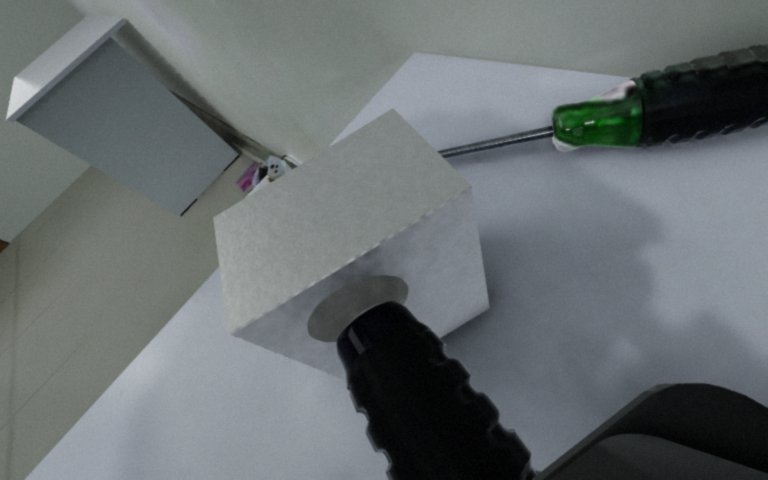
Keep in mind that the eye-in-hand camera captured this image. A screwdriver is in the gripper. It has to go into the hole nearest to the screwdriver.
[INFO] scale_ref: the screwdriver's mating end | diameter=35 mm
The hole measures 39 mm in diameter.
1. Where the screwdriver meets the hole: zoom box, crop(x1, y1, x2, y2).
crop(210, 150, 540, 480)
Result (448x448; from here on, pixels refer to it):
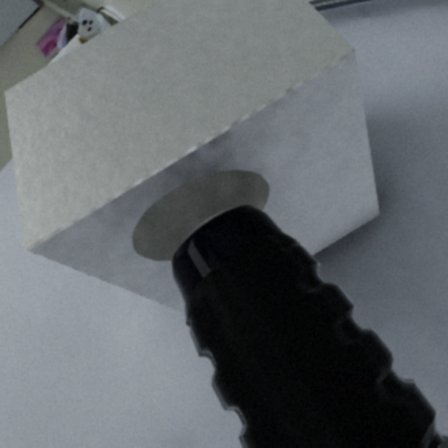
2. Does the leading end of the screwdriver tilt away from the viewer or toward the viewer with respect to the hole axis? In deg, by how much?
toward, 7°
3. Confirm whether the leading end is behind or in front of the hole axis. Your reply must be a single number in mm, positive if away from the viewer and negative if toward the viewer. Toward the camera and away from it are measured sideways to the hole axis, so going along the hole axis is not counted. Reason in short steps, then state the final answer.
Leading end at (209,228), hole at (204,218)
Gap along the axis ≈ 5.0 mm
Pushed straight in, it lands at (202,212)
Its miss has a component of 6.5 px toward the viewer
Scale that way ≈ 1.84 px/mm
Offset = 6.5 / 1.84 = 3.5 mm
Answer: -3.5
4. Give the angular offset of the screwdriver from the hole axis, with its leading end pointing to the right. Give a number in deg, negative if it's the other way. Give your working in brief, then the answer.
Leading end at (209,228)
30 mm back along its center line: (280,338)
If it were straight, that would be at (262,346)
The difference has a component of 20.3 px to the right
At about 4.7 px/mm, that's 20.3 / 4.7 = 4.3 mm
Its tail end leans asin(4.3 / 30) = 8° that way, so its leading end points to the left
Answer: -8
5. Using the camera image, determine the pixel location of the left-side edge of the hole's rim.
(135,251)
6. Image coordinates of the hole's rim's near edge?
(187,181)
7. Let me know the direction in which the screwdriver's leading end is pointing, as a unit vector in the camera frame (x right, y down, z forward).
[-0.55, -0.68, 0.48]
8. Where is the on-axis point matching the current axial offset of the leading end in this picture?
(211,234)
